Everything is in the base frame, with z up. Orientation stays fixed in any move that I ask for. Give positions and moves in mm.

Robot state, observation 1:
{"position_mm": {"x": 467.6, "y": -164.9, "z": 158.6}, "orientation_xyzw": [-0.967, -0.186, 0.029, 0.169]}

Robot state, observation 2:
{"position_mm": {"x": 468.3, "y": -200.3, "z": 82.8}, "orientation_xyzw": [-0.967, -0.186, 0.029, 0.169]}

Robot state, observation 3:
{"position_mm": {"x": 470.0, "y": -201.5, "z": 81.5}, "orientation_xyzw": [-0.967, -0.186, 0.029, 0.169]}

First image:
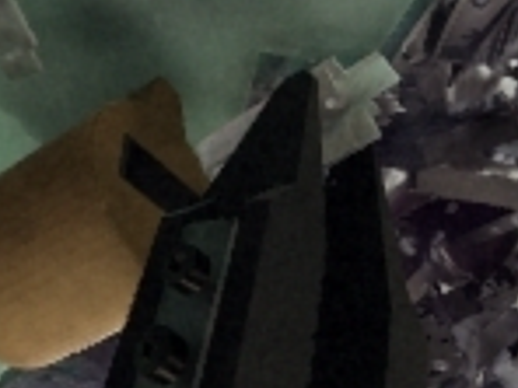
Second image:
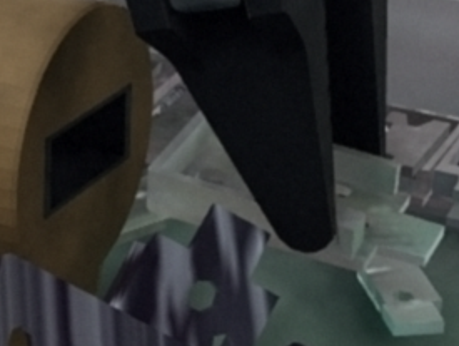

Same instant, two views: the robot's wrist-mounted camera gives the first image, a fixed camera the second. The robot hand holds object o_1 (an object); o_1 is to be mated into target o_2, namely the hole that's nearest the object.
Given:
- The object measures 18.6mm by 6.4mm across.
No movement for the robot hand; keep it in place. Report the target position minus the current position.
{"x": 0.0, "y": 0.0, "z": 0.0}
